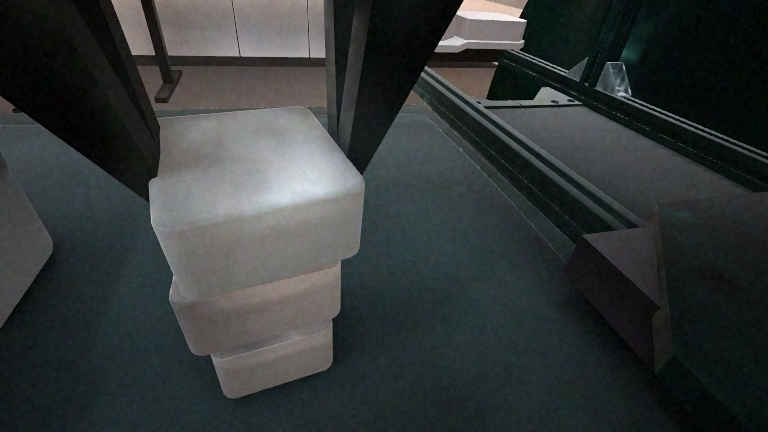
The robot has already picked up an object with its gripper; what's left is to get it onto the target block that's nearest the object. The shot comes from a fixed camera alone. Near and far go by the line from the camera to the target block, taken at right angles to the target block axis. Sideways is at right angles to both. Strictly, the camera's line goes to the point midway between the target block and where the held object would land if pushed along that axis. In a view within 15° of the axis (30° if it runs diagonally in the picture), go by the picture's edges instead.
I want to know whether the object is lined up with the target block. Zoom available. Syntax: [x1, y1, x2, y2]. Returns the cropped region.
[120, 62, 490, 432]
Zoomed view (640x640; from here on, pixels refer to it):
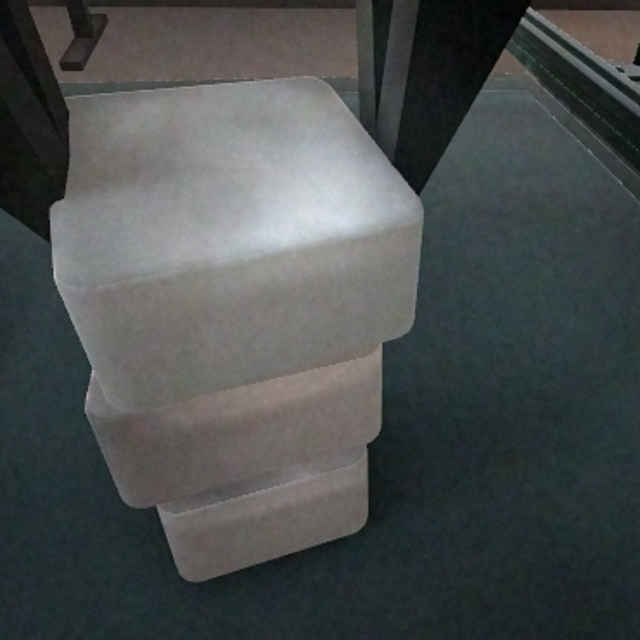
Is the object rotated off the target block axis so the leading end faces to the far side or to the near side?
far side
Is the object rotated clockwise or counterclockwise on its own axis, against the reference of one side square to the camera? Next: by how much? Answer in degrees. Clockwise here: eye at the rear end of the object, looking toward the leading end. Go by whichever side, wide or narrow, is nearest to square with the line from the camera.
counterclockwise, 7°
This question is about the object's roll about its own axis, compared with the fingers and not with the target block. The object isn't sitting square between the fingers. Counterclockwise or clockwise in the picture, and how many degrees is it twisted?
Counterclockwise, 6°
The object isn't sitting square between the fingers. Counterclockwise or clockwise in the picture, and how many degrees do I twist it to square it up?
Clockwise, 6°
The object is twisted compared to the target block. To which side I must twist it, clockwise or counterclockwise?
Clockwise
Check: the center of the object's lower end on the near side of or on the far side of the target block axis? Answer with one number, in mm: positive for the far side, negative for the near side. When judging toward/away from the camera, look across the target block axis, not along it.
-5.3
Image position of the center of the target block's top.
(236, 297)
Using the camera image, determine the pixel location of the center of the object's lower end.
(244, 276)
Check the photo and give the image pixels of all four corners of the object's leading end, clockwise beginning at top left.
(84, 224), (328, 179), (422, 333), (110, 429)
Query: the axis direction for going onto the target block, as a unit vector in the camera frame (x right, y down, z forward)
[-0.08, 0.81, 0.58]
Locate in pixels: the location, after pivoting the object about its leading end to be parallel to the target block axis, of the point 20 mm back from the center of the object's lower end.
(226, 154)
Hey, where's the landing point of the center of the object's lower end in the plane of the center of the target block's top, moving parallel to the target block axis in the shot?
(250, 316)
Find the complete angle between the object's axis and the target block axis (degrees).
6°
